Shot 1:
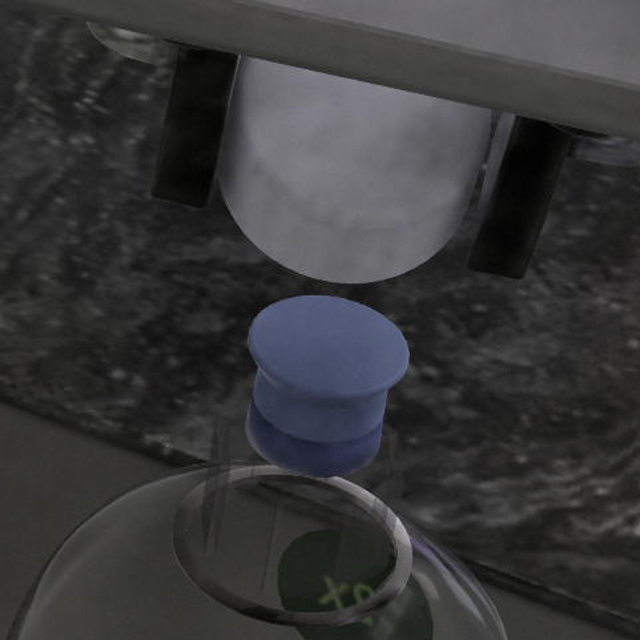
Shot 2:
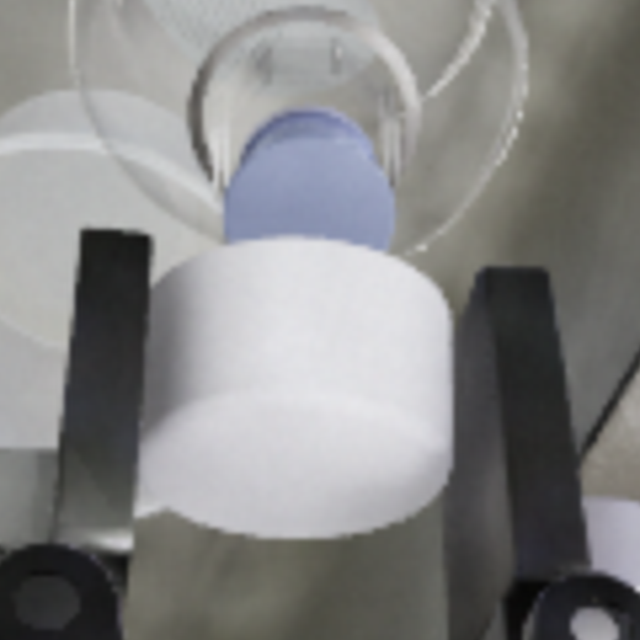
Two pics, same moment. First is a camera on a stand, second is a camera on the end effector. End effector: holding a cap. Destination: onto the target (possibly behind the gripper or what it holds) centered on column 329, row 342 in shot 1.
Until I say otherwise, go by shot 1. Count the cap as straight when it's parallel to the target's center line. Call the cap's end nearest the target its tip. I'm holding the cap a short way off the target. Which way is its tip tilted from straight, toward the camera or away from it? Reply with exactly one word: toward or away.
away
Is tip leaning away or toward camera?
away
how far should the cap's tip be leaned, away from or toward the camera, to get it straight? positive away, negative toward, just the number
-31°
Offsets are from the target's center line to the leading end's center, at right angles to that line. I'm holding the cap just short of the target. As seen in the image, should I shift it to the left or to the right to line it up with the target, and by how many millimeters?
To the right, 2.0 mm
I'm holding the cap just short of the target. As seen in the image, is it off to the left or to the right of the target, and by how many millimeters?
To the left, 2.0 mm
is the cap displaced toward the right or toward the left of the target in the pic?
toward the left
